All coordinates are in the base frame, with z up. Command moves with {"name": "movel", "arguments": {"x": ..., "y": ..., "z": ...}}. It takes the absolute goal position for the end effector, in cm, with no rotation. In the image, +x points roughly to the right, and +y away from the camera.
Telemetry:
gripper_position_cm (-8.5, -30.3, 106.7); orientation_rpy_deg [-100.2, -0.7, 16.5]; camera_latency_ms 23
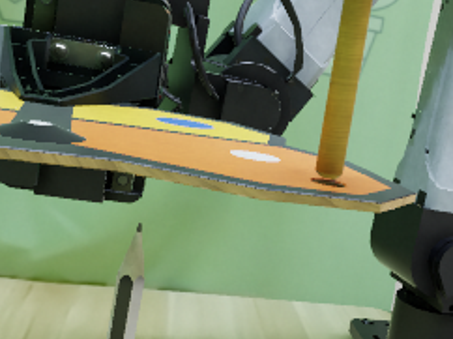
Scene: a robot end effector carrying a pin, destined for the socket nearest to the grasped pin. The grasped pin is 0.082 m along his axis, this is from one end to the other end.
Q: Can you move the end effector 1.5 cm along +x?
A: {"name": "movel", "arguments": {"x": -7.0, "y": -30.3, "z": 106.7}}
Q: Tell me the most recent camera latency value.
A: 23 ms
